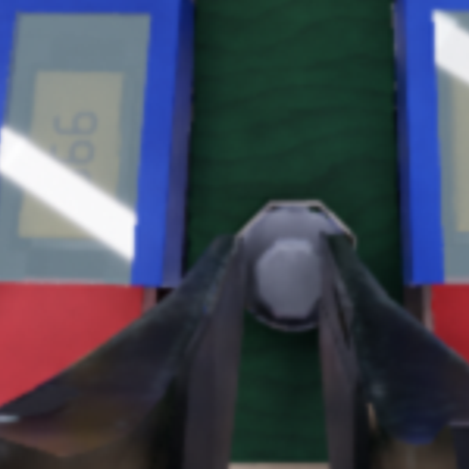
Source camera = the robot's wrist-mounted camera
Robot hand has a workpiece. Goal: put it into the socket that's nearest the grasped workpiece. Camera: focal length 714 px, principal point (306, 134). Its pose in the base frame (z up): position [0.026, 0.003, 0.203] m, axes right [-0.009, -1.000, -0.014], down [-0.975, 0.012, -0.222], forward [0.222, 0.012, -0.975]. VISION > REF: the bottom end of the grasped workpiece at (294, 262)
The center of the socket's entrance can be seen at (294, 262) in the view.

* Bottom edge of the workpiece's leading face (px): (294, 319)
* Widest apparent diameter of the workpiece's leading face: 114 px
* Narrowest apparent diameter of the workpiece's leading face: 112 px
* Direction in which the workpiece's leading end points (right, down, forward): [0.01, 0.05, 1.00]
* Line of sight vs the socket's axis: 3°
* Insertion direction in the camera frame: [0.01, 0.22, 0.97]
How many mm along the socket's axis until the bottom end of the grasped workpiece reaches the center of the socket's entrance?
Unclear when looking along the axis: probably 0 to 6 mm. A side view would help.
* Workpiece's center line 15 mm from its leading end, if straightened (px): (292, 258)
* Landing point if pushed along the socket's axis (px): (295, 262)
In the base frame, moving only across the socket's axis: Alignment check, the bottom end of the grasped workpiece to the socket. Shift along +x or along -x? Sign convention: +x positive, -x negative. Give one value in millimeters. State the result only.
0.1
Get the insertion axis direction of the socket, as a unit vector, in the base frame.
[0.00, 0.00, -1.00]
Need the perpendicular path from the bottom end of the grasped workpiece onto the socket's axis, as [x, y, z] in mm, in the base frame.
[0.1, 0.3, 0.0]
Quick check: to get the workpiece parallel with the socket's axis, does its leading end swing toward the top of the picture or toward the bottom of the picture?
Down
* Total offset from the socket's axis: 0.3 mm
